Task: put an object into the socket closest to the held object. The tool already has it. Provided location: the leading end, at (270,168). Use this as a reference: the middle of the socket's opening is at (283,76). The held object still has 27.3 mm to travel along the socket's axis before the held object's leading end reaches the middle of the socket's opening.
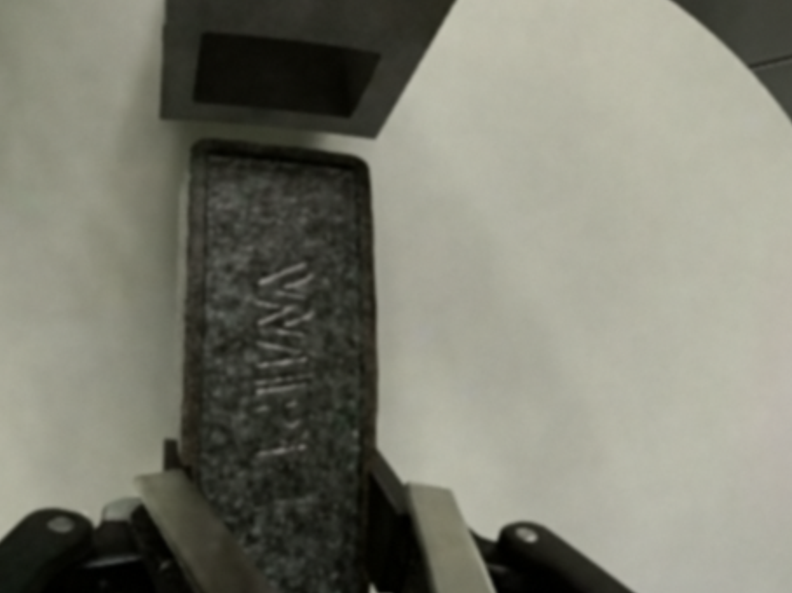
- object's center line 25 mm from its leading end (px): (271,249)
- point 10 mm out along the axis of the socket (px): (285,102)
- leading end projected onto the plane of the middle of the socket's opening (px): (266,94)
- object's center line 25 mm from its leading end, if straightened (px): (273,246)
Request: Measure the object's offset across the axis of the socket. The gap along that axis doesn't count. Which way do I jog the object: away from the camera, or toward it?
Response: toward
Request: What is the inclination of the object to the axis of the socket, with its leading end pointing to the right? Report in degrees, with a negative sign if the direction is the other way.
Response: 1.2
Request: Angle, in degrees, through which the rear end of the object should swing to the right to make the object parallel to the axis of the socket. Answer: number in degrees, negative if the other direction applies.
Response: 1.2
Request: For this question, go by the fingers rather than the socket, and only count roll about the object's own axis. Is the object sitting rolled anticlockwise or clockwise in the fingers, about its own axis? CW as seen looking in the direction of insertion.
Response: clockwise
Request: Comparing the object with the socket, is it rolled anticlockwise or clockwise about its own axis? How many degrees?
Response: 1.4 degrees clockwise
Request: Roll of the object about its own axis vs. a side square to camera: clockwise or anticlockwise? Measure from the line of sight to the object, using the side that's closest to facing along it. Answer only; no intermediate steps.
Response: clockwise
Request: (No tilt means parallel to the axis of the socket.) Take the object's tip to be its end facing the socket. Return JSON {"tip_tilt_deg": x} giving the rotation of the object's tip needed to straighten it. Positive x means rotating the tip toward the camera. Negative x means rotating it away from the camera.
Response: {"tip_tilt_deg": -5.1}
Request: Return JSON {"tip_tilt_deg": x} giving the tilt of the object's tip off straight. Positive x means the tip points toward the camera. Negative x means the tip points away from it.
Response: {"tip_tilt_deg": 5.1}
